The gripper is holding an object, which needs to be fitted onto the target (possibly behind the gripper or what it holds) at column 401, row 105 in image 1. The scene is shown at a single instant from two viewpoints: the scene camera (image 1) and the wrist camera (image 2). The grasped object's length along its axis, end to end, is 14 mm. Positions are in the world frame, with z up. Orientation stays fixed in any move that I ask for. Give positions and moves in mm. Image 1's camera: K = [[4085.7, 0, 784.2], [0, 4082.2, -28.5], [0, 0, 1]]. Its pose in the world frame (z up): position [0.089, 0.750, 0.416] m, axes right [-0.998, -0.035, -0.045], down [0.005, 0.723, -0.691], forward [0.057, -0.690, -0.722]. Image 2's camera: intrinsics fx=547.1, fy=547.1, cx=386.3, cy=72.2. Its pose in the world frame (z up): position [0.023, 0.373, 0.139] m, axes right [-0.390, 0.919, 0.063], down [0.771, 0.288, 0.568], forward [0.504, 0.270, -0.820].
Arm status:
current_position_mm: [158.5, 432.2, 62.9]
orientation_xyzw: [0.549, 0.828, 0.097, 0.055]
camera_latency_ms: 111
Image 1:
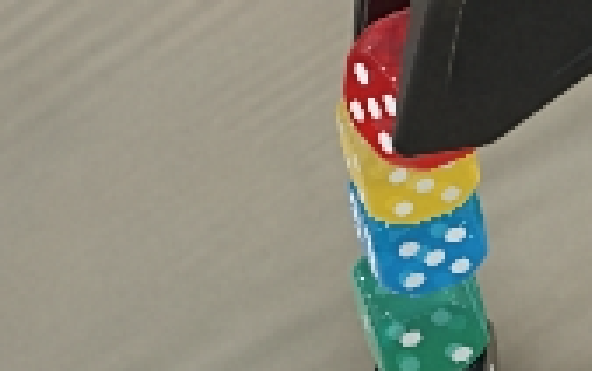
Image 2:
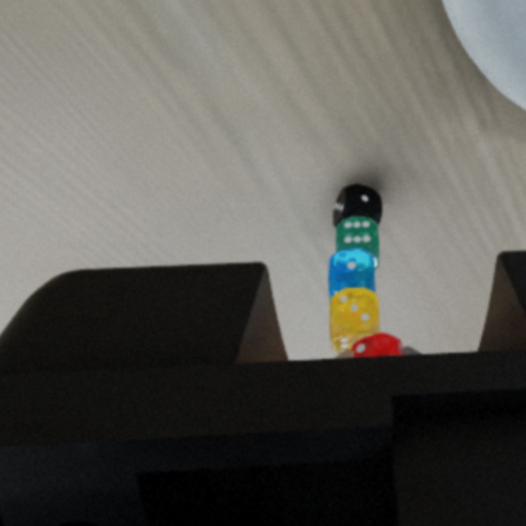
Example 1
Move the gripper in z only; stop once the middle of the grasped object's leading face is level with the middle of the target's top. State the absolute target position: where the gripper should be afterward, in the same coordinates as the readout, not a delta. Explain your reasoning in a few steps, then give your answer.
Now at [158.5, 432.2, 62.9]
Move by [0.0, 0.0, -2.0]
x: 158.5 + 0.0 = 158.5
y: 432.2 + 0.0 = 432.2
z: 62.9 - 2.0 = 60.9
=> [158.5, 432.2, 60.9]
